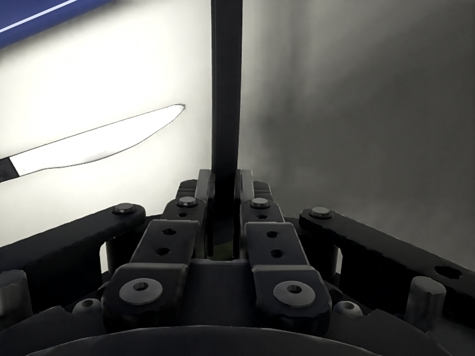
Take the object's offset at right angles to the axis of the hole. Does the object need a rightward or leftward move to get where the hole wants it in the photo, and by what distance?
Rightward, 2.1 mm

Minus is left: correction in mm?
2.1 mm

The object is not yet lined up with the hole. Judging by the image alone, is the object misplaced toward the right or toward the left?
Toward the left

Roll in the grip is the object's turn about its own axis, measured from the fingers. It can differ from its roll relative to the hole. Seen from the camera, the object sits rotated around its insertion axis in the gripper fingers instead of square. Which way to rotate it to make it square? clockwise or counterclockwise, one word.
clockwise

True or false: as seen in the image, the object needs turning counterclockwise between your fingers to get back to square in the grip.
False

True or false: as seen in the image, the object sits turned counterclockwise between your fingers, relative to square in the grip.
True

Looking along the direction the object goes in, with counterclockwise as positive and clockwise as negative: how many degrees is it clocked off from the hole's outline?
25.2°

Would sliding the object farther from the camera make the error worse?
Yes

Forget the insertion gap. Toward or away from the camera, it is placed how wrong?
Too far away from the camera
